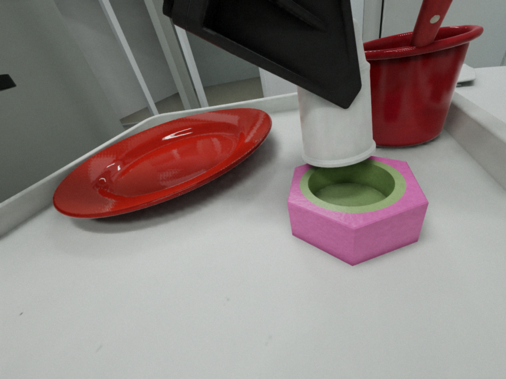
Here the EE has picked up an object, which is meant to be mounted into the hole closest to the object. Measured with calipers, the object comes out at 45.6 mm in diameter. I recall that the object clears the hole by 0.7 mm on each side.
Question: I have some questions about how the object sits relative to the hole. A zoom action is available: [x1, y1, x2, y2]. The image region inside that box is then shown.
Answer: [250, 70, 440, 260]
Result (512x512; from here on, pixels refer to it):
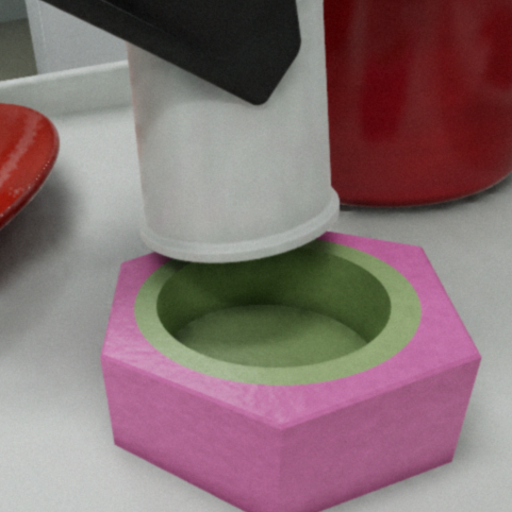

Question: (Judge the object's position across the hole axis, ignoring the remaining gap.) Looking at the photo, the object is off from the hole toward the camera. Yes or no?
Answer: No

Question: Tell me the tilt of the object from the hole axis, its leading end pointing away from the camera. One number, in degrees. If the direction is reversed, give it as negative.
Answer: -2

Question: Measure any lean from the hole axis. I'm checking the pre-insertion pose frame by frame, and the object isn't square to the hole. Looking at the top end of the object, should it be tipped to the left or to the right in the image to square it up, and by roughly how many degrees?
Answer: To the right, about 4°

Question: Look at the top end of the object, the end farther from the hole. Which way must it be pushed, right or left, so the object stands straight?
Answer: Right

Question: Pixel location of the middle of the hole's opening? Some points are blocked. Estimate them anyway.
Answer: x=265, y=298

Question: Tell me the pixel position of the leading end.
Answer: x=234, y=218

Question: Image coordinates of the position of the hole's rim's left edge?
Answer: x=157, y=299

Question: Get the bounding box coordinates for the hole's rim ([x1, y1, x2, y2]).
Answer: [156, 246, 391, 367]

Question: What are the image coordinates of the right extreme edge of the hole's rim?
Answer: x=389, y=298

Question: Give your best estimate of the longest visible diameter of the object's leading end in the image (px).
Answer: 200

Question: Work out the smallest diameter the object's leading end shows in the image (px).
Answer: 79

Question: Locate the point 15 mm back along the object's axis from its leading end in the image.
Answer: x=229, y=160

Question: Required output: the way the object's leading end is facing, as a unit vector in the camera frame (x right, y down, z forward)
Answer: [0.26, 0.83, 0.50]

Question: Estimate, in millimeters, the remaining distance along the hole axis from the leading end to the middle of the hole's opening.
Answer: 8 mm

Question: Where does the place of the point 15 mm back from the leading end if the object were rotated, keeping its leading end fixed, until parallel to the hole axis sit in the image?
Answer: x=233, y=160

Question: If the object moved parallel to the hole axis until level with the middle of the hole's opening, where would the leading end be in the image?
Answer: x=234, y=246

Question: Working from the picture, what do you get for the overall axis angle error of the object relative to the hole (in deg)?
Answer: 4
